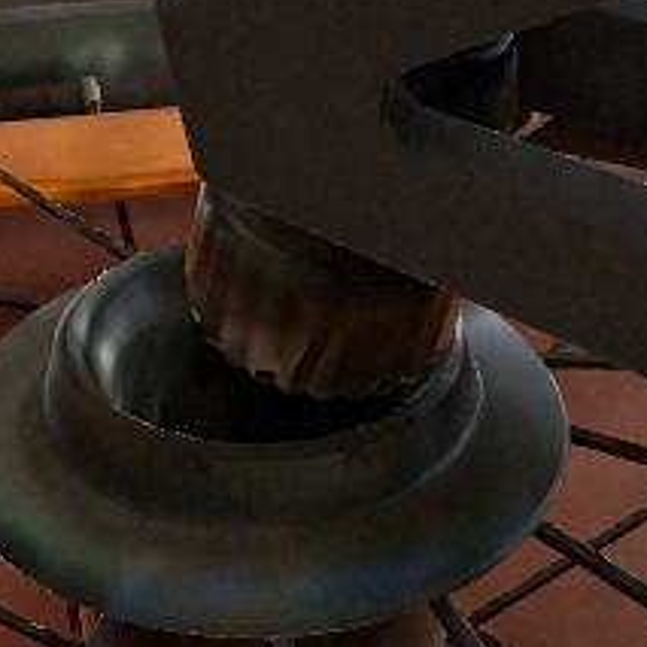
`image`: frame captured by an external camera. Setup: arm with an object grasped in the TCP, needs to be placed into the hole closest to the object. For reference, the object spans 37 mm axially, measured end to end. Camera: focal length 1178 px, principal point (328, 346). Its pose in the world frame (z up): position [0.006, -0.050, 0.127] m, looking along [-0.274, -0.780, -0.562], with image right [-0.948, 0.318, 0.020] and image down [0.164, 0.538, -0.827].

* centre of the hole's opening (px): (262, 323)
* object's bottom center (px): (315, 314)
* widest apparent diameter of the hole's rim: 368 px
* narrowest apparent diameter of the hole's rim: 203 px
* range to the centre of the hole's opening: 11.0 cm
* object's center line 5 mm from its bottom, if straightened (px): (316, 265)
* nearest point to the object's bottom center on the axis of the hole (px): (261, 286)
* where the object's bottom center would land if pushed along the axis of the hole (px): (315, 352)

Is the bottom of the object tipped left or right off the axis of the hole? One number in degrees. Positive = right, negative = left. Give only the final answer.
-10

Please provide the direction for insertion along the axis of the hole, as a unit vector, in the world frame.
[0.00, 0.00, -1.00]

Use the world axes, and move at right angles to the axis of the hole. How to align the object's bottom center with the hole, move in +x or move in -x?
+x

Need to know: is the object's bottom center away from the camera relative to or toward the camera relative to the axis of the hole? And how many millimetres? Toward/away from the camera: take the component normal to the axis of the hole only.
toward, 5 mm

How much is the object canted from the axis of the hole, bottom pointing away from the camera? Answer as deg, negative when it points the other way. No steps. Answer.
+10

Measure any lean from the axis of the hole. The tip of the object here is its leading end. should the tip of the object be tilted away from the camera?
no

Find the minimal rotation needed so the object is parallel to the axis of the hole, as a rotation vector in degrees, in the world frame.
[12, 7, 0]

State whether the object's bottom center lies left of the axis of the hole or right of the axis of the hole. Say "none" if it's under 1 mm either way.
right

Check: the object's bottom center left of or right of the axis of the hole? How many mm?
right, 5 mm
